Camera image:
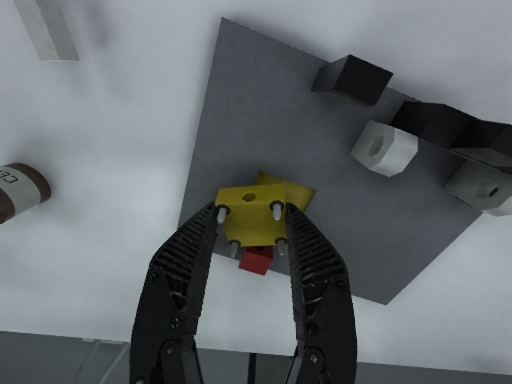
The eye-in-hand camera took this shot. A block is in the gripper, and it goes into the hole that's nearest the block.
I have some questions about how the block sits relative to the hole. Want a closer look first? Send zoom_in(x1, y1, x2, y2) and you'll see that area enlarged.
zoom_in(160, 90, 360, 290)
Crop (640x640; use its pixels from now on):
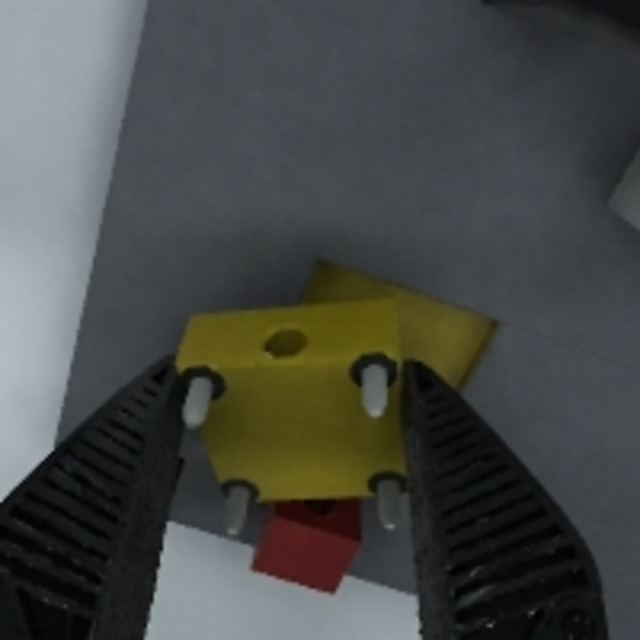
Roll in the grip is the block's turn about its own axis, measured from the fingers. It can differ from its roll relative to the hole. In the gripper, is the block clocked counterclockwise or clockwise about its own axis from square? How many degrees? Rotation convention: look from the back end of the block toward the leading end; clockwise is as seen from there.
Counterclockwise, 9 degrees
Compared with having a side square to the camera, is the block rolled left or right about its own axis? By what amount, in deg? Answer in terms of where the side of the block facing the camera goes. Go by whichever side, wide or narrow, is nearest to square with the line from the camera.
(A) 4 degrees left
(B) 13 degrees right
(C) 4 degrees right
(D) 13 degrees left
D
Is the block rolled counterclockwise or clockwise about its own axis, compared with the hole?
Counterclockwise
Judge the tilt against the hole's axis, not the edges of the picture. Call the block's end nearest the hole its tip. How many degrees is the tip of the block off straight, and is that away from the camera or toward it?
12°, toward the camera
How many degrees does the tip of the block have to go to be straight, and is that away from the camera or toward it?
12°, away from the camera
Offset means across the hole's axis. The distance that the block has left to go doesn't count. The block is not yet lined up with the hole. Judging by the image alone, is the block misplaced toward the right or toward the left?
Toward the left
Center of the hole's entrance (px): (373, 371)
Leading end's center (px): (306, 378)
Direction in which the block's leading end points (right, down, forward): [0.07, -0.62, 0.78]
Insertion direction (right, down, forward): [0.06, -0.45, 0.89]
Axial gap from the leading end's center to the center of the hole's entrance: 7 mm
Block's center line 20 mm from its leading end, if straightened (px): (300, 426)
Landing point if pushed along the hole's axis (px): (308, 364)
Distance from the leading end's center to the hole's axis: 17 mm
